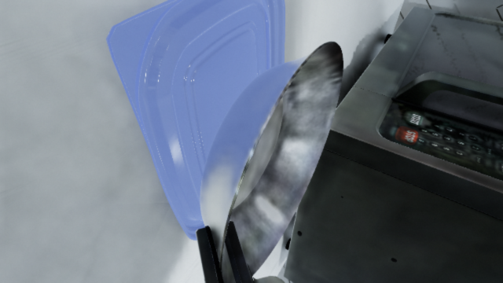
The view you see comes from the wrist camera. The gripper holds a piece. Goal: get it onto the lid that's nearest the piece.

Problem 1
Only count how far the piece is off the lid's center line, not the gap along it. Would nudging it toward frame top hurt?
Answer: No
